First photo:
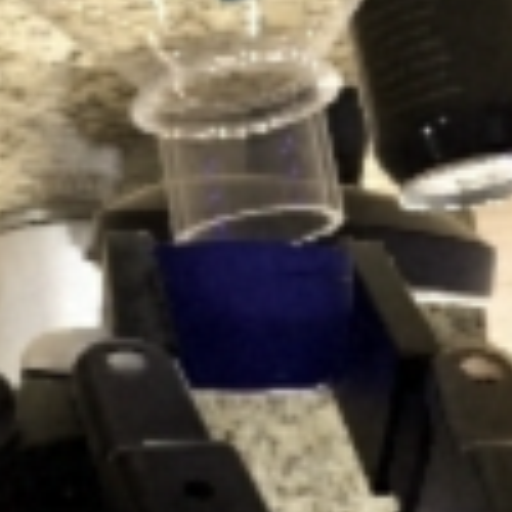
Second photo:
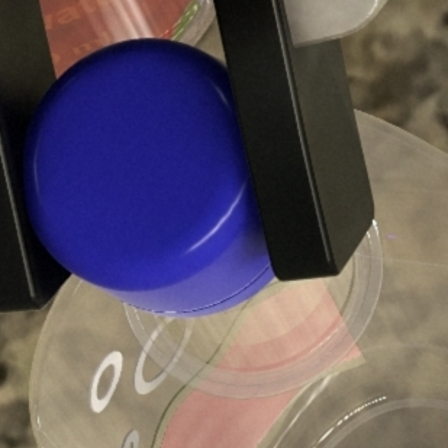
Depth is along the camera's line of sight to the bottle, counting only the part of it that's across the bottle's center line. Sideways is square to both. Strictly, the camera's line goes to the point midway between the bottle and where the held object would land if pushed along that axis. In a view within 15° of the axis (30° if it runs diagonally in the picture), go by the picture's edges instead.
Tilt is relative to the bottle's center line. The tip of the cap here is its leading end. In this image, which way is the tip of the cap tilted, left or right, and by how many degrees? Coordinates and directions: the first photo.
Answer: Right, 10.1 degrees

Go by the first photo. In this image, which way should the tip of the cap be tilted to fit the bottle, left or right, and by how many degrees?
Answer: Left, 10.1 degrees

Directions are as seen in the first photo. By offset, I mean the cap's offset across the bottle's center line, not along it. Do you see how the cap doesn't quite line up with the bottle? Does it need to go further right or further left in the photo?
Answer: It needs to go further right.

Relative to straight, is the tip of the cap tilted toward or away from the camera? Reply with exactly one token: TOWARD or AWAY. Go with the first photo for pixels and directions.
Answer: TOWARD

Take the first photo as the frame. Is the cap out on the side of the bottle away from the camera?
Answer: No
